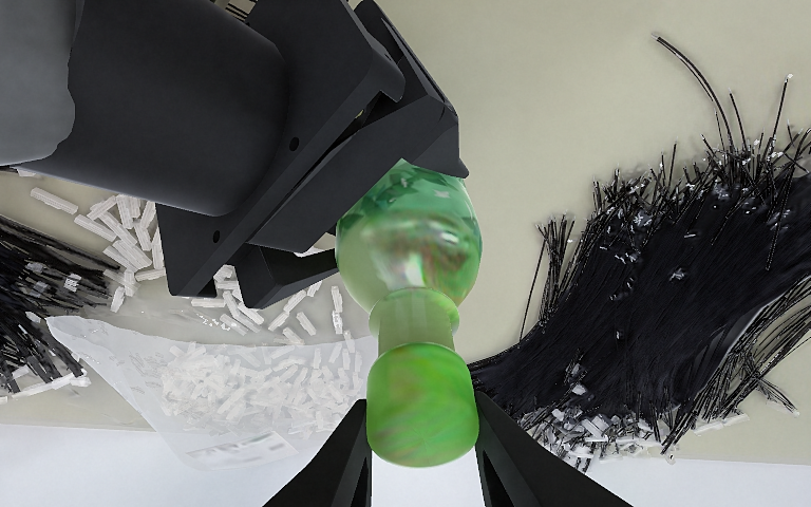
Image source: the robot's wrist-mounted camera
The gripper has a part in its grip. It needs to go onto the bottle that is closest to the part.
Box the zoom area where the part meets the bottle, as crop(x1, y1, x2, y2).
crop(340, 280, 540, 480)
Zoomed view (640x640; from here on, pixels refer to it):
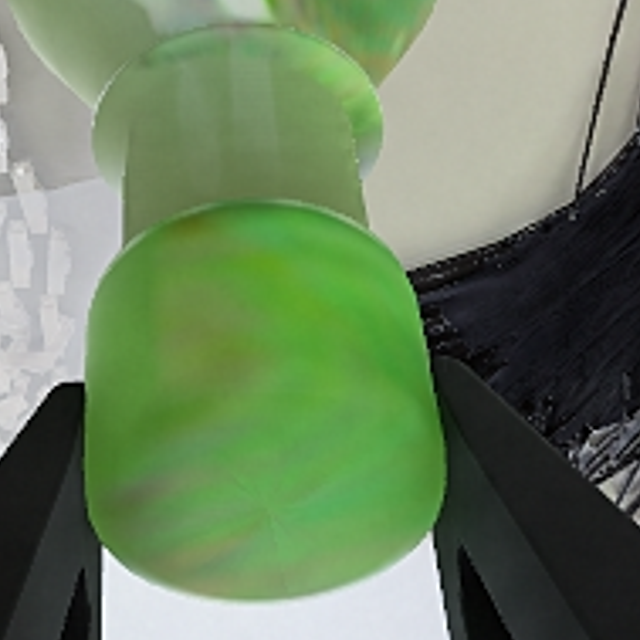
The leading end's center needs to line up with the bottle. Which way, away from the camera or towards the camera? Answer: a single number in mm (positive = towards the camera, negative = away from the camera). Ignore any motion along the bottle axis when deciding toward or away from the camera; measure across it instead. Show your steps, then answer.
Leading end at [251, 316], bottle at [248, 271]
Gap along the axis ≈ 5.6 mm
Pushed straight on, it lands at [248, 266]
Its miss has a component of 4.8 px towards the camera
Scale that way ≈ 6.65 px/mm
Offset = 4.8 / 6.65 = 0.7 mm
Answer: -0.7
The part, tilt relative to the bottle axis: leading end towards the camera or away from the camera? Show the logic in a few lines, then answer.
If it were straight, the part would be seen about 54° from end-on
It's seen about 49° from end-on
Its rear end leans 54 - 49 = 5° towards the camera, so its leading end points away from the camera
Answer: away
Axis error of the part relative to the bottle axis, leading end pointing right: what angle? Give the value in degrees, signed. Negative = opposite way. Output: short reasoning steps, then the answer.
Leading end at [251, 316]
10 mm back along its center line: [259, 409]
If it were straight, that would be at [257, 416]
The difference has a component of 1.6 px right
At about 11.72 px/mm, that's 1.6 / 11.72 = 0.1 mm
Its rear end leans asin(0.1 / 10) = 1° that way, so its leading end points left
Answer: -1
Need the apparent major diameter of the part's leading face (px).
326
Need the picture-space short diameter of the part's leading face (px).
226
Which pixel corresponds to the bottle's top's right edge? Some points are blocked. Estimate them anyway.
[375, 263]
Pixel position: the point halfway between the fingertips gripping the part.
[259, 425]
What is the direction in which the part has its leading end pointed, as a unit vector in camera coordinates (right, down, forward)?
[-0.04, -0.51, 0.86]
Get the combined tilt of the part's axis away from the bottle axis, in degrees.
6
